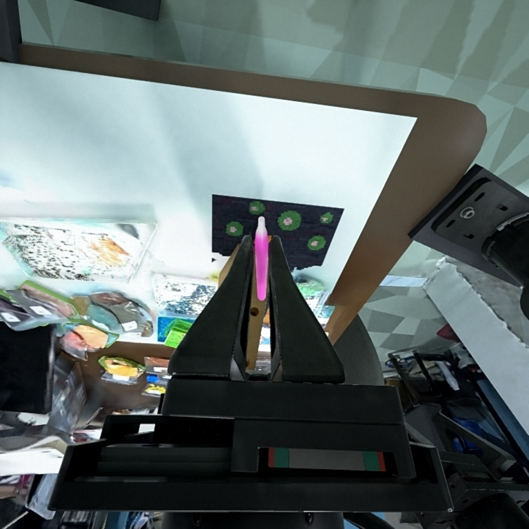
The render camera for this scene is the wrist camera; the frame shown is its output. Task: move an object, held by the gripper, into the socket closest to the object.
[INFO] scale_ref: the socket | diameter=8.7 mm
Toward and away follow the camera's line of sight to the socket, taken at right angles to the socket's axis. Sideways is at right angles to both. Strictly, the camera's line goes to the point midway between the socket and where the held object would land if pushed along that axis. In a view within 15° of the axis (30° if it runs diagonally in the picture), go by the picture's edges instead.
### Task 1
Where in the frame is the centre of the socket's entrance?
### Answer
(254, 311)
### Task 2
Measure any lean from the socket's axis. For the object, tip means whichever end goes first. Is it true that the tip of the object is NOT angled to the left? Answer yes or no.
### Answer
yes
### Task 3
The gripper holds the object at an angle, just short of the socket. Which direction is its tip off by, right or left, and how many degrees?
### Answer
Right, 8 degrees
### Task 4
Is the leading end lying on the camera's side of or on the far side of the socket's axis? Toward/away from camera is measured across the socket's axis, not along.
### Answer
far side
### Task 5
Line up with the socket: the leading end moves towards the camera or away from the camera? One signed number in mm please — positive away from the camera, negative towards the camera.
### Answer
-7.3
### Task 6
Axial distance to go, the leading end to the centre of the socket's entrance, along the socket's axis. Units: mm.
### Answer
Unclear at this size: roughly 20 to 45 mm. A closer look would help.
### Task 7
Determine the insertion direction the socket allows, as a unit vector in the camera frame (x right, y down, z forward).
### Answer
[-0.18, 0.43, 0.89]
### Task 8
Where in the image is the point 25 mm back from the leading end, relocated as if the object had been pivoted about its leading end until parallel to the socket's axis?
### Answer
(267, 287)
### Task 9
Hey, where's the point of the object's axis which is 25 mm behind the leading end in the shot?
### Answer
(261, 288)
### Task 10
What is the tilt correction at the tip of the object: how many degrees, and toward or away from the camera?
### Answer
6° toward the camera
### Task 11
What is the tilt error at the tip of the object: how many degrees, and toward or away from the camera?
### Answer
6° away from the camera
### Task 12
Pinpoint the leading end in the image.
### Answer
(261, 297)
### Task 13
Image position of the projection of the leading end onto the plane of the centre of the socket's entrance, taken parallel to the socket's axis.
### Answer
(257, 304)
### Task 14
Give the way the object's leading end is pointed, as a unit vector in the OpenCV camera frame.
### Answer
[-0.01, 0.41, 0.91]
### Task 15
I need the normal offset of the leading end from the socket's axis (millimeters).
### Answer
7.3
